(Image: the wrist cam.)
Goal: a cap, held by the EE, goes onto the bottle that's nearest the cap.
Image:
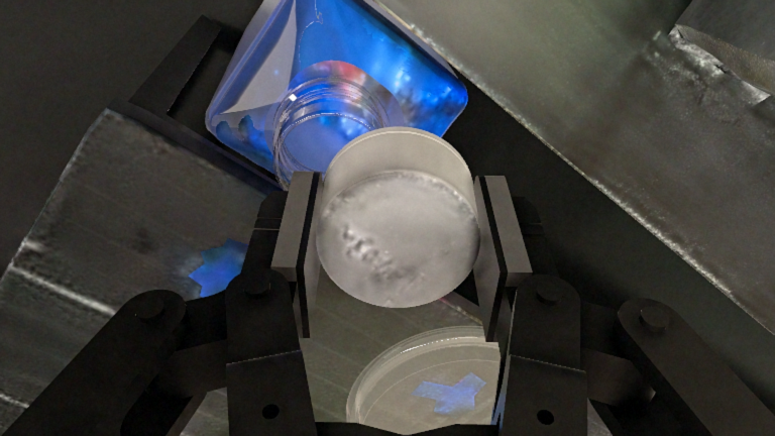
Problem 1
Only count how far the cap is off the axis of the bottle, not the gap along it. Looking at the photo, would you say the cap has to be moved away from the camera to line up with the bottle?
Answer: No
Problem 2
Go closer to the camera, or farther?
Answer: Closer.
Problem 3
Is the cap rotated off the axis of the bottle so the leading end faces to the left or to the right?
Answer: Right
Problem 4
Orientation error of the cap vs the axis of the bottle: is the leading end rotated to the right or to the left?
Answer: Right
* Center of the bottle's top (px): (331, 165)
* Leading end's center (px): (397, 197)
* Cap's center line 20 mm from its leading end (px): (397, 237)
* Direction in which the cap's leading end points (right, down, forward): [0.01, -0.52, 0.86]
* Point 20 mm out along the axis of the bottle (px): (332, 198)
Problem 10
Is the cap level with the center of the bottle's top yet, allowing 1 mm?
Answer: No
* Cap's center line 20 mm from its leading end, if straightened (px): (407, 237)
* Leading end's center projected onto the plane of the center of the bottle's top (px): (390, 168)
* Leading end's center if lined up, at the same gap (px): (332, 194)
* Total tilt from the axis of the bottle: 6°
